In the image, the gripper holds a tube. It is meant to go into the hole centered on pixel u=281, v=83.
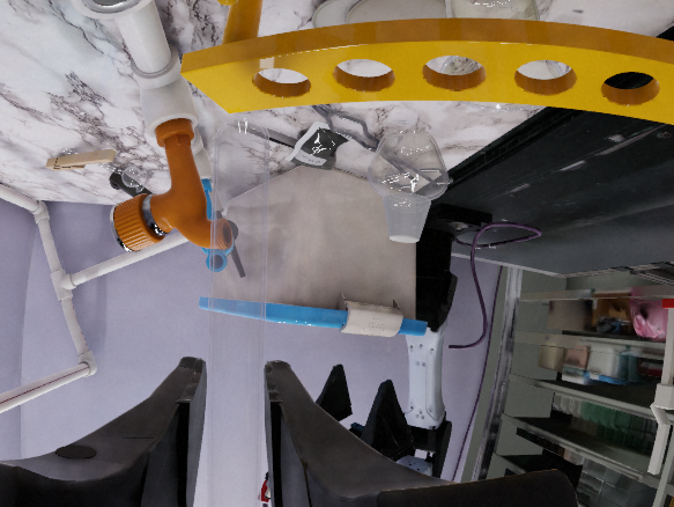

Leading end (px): (243, 116)
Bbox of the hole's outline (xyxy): [252, 68, 310, 97]
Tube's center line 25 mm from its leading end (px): (240, 180)
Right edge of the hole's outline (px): (310, 88)
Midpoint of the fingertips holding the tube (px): (235, 350)
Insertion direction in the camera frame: [0.12, -0.99, 0.01]
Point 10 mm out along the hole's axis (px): (279, 106)
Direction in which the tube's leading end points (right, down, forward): [0.02, -1.00, 0.01]
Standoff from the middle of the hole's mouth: 16.6 mm
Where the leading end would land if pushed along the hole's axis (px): (249, 79)
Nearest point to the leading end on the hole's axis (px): (277, 121)
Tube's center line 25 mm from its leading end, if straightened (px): (234, 180)

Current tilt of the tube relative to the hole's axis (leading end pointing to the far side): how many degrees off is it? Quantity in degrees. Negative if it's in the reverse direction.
1
